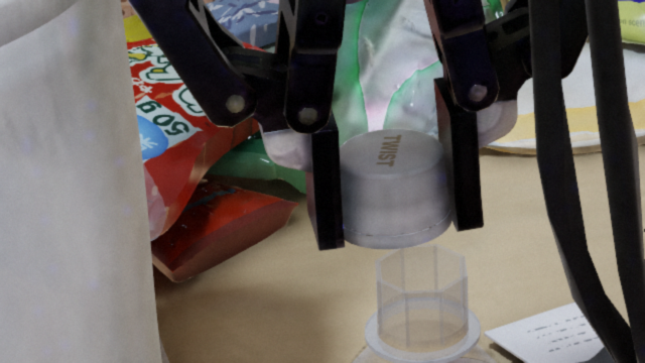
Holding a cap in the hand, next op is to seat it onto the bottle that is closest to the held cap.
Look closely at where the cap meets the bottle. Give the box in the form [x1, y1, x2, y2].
[280, 103, 540, 363]
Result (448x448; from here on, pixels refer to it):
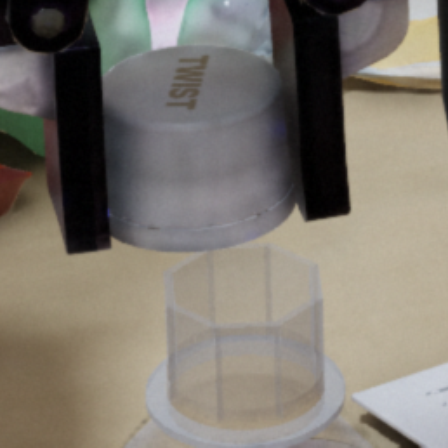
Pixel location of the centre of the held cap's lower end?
[195, 204]
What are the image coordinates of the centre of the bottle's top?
[242, 284]
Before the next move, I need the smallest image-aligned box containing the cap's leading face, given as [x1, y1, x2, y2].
[95, 157, 295, 252]
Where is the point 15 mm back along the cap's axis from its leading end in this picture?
[188, 119]
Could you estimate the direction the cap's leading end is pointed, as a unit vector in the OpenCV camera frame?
[0.08, 0.89, 0.45]
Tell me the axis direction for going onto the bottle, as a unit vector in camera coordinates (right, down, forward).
[0.05, 0.86, 0.50]
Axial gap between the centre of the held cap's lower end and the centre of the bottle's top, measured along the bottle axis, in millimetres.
13.8 mm
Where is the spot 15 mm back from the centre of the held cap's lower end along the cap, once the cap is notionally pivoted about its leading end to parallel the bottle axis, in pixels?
[192, 122]
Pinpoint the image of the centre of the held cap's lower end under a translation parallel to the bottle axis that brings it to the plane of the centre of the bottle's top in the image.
[198, 277]
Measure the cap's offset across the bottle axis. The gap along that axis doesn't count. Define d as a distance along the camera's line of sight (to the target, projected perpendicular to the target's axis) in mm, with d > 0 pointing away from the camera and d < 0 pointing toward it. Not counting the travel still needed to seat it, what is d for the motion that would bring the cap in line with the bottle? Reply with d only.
-2.5
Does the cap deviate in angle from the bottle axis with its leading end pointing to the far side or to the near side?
Near side
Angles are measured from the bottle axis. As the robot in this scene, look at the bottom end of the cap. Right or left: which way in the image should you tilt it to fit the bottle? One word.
left
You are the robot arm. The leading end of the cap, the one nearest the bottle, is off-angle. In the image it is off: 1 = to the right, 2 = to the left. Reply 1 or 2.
1
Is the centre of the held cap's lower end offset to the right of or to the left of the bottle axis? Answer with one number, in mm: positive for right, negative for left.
-7.1
